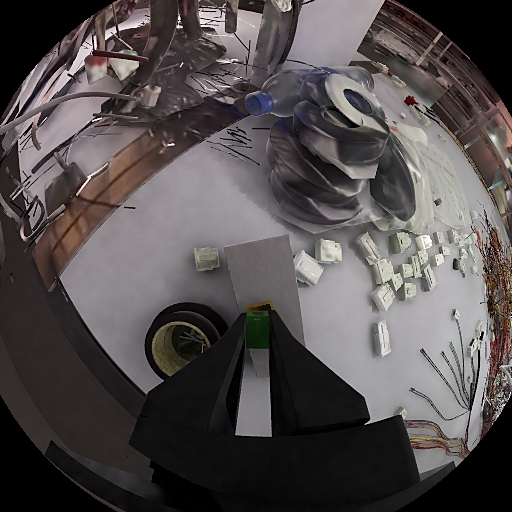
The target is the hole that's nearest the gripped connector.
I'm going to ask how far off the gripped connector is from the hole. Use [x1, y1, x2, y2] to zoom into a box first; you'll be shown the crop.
[210, 270, 310, 370]
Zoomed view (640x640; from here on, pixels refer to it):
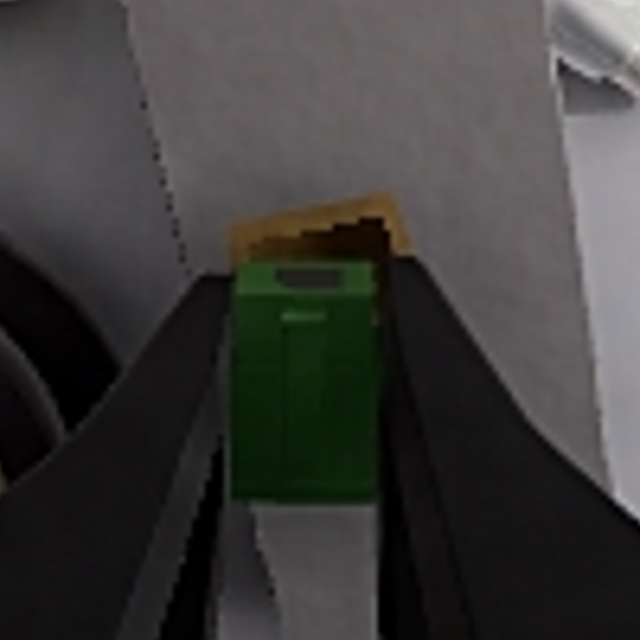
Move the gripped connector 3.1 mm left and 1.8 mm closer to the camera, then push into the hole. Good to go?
Not yet. That move goes the wrong way. Swing the gripped connector's back end 3° right, pivoting on its leading end. Roll it 11° counterclockwise, as seen from its back end. Move the gripped connector 3.1 mm right and 1.8 mm closer to the camera. Then guide it straight in.
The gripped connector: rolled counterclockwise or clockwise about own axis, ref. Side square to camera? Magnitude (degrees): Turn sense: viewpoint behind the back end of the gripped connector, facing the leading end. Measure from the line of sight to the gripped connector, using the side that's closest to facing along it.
Counterclockwise, 2°
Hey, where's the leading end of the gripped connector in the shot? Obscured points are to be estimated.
(305, 358)
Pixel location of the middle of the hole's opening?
(336, 333)
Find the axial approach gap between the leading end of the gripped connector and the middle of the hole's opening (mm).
1.1 mm
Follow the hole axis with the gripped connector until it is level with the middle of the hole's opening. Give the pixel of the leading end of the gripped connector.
(304, 352)
